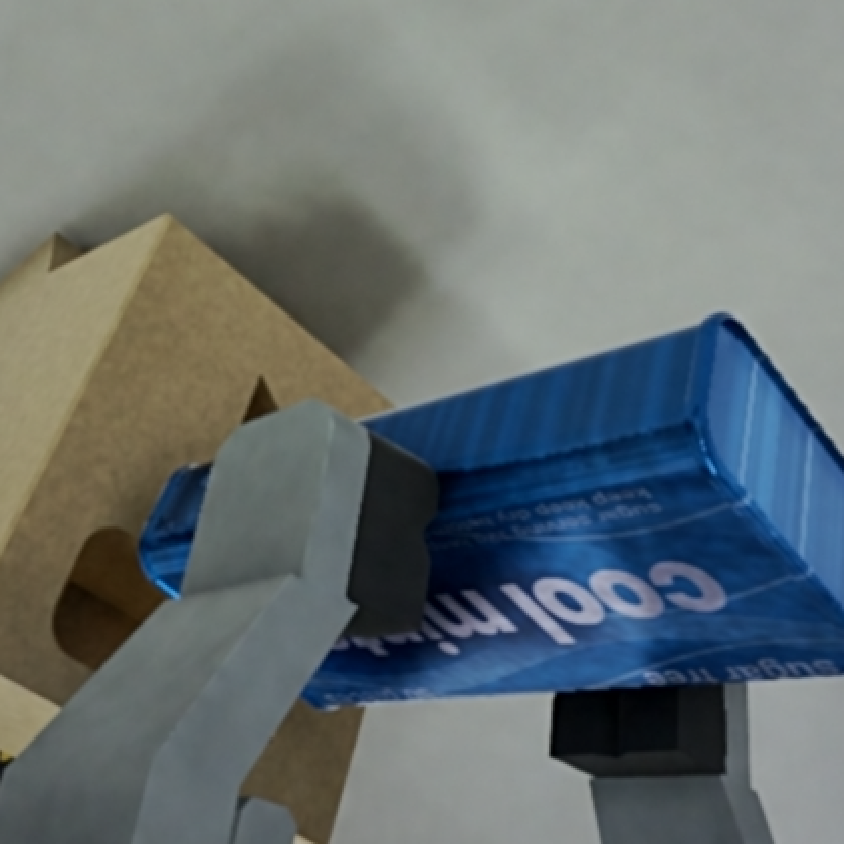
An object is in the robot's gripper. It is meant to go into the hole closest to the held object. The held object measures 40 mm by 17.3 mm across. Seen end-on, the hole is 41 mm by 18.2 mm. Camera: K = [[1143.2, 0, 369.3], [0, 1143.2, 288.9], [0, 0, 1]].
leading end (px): (258, 590)
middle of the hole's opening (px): (183, 643)
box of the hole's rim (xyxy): [39, 512, 303, 767]
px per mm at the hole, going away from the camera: 5.9
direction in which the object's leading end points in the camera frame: [-0.72, 0.28, 0.64]

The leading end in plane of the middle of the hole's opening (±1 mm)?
no
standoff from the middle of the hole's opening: 13.2 mm
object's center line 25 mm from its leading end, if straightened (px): (392, 572)
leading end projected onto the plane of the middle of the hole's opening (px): (198, 598)

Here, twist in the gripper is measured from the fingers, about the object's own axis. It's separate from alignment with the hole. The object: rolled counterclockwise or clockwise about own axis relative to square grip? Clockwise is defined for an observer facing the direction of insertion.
clockwise

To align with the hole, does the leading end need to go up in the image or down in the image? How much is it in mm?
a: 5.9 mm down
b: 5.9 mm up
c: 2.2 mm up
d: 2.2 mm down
a

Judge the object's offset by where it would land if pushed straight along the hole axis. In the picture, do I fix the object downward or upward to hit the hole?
Fix it downward in the picture.

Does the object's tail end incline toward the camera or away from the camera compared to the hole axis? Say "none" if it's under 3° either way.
none

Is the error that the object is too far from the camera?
Yes

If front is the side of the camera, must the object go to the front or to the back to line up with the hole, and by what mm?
To the front, 3.0 mm.

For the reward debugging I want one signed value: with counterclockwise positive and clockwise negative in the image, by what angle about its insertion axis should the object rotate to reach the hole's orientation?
5°

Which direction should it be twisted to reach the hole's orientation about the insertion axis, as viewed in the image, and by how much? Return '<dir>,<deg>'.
counterclockwise,5
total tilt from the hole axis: 1°
